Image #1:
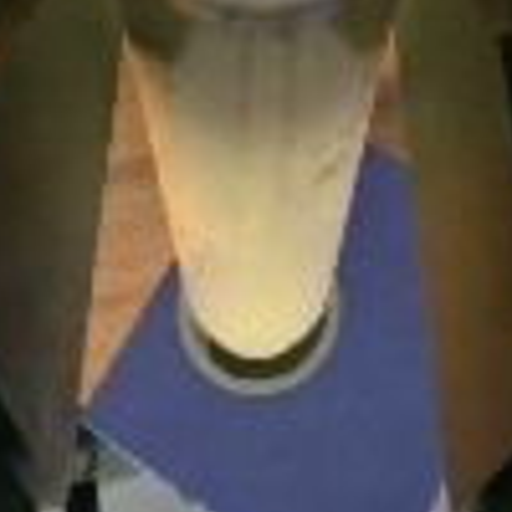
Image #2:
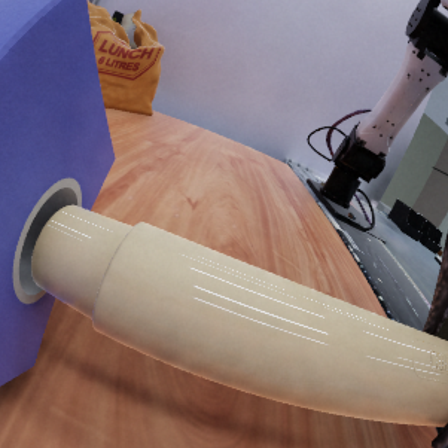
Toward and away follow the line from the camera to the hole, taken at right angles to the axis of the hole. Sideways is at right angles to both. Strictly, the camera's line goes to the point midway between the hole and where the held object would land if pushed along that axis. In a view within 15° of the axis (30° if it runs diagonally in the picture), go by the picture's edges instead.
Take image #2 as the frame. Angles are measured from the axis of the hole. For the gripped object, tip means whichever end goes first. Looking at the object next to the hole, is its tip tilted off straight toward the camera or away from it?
Its tip is tilted off away from the camera.
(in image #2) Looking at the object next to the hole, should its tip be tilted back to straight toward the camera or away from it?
Its tip should be tilted back toward the camera.
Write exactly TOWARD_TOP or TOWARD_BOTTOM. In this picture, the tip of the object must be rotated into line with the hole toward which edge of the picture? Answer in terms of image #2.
TOWARD_BOTTOM
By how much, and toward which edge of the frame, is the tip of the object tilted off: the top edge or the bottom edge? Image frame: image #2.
3° toward the top edge
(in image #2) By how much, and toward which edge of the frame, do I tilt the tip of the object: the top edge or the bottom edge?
3° toward the bottom edge
